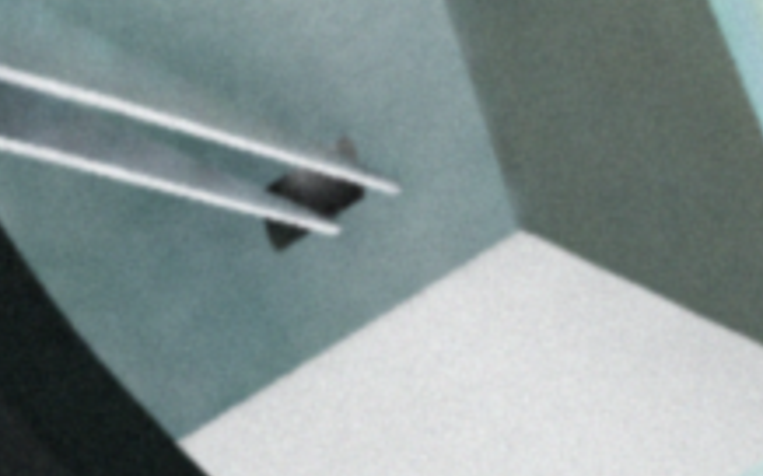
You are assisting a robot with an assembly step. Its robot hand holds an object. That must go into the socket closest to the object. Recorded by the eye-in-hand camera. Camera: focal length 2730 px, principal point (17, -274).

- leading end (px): (366, 207)
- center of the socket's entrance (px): (311, 194)
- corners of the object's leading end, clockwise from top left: (328, 225), (401, 178), (404, 189), (331, 237)
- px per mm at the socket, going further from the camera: 11.6
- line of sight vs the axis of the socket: 43.9 deg
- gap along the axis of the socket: 2.9 mm
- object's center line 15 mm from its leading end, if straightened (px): (201, 131)
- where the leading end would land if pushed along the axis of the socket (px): (396, 222)
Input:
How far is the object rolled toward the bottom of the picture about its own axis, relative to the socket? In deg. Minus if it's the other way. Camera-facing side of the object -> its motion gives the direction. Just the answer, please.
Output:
2.1
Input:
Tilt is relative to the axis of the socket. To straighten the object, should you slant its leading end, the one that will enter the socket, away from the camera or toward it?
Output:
away
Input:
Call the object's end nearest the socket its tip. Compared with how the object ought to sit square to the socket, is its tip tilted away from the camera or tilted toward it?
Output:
Toward it
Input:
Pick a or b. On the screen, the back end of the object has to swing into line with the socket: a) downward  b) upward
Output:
b
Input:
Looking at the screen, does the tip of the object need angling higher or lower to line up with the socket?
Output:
Lower
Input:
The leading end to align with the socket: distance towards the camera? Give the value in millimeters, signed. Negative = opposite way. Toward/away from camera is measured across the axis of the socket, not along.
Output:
-7.4
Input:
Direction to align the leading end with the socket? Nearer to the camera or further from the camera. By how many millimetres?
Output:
further, 7.4 mm
